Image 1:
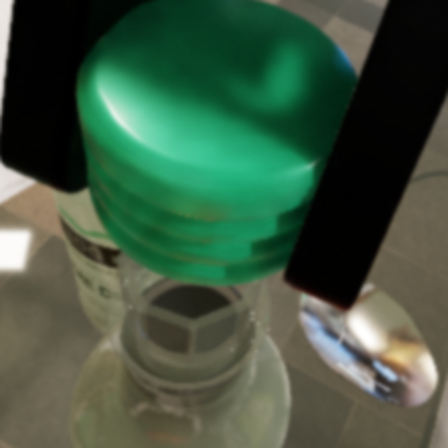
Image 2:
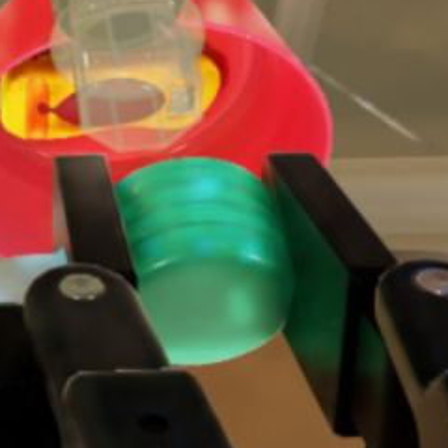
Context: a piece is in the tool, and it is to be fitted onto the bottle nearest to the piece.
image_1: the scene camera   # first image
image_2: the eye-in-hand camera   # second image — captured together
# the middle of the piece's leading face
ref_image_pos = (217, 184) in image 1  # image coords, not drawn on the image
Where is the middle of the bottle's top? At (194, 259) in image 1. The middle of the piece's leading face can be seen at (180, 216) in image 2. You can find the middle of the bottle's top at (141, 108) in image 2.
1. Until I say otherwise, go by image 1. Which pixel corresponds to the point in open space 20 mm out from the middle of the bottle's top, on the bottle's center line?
(200, 174)
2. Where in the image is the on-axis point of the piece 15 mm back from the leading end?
(228, 87)
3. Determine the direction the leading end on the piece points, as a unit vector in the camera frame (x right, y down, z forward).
[-0.21, 0.61, 0.76]
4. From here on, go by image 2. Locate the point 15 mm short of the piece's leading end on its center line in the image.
(200, 302)
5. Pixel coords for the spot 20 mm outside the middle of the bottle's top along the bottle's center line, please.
(162, 207)
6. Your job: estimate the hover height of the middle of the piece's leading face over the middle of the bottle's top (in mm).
21 mm
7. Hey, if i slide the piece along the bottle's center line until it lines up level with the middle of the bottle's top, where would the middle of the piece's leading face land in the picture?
(157, 112)
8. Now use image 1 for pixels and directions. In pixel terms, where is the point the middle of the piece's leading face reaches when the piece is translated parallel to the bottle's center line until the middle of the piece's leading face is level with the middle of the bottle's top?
(207, 272)
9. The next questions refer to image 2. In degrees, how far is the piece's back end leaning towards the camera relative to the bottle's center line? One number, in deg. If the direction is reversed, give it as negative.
1.0
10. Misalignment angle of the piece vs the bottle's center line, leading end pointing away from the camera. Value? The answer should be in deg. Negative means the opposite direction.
1.0
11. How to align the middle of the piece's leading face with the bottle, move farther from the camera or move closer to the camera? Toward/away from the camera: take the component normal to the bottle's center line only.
Closer
